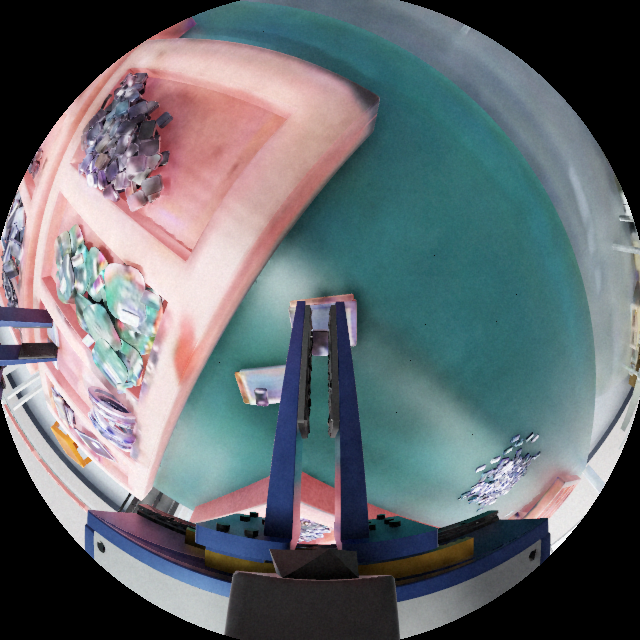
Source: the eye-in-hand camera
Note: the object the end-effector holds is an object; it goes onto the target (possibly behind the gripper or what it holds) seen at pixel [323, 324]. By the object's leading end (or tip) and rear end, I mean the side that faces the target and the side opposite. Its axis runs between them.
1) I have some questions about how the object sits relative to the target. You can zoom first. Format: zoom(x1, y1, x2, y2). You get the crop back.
zoom(230, 260, 370, 400)
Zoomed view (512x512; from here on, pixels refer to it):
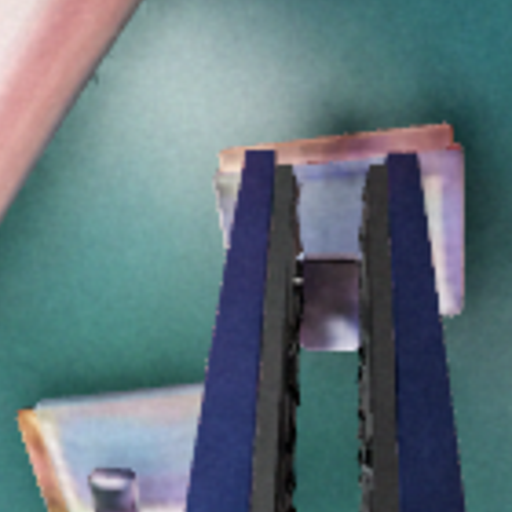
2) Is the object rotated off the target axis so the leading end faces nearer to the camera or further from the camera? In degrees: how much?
Unclear from this view: somewhere between 11 degrees nearer and 21 degrees further. A closer look or another angle would help.
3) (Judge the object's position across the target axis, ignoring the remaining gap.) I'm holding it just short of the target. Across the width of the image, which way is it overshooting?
To the left.
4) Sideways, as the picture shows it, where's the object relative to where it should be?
Too far left
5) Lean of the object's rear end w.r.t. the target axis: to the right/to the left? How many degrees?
Unclear from this view: somewhere between 8 degrees left and 25 degrees right. A closer look or another angle would help.
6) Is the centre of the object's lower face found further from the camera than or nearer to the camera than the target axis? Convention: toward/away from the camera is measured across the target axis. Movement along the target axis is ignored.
further
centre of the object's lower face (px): (330, 299)
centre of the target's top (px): (342, 235)
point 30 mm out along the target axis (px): (343, 310)
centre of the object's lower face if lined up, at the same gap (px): (343, 269)
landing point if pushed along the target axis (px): (331, 262)
